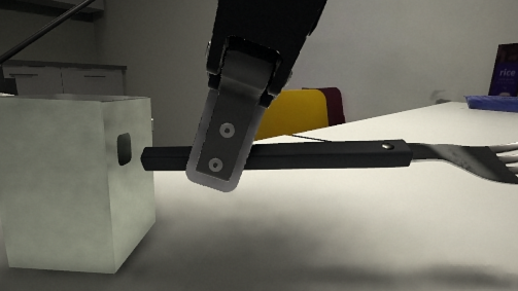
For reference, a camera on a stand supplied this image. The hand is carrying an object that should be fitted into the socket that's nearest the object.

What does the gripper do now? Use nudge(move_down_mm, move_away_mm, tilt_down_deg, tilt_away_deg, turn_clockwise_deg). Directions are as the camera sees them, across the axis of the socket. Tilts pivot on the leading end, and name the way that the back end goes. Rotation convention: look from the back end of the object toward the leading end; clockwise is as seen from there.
nudge(-3.9, -5.6, 4, 0, 29)
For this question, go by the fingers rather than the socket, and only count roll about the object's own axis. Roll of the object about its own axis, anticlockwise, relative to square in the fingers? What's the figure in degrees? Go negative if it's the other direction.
+23.2
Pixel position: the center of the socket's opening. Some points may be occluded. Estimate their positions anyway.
[124, 149]
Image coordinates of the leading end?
[144, 159]
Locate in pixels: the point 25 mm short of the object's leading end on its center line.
[201, 157]
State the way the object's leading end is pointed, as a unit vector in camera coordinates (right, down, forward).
[-1.00, 0.02, 0.05]
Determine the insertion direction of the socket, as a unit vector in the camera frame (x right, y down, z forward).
[-1.00, -0.05, 0.04]
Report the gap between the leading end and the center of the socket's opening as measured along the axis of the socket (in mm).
6.4
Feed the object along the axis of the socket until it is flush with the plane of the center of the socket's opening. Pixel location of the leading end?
[129, 158]
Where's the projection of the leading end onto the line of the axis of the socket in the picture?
[139, 149]
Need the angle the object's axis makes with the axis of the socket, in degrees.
4.0
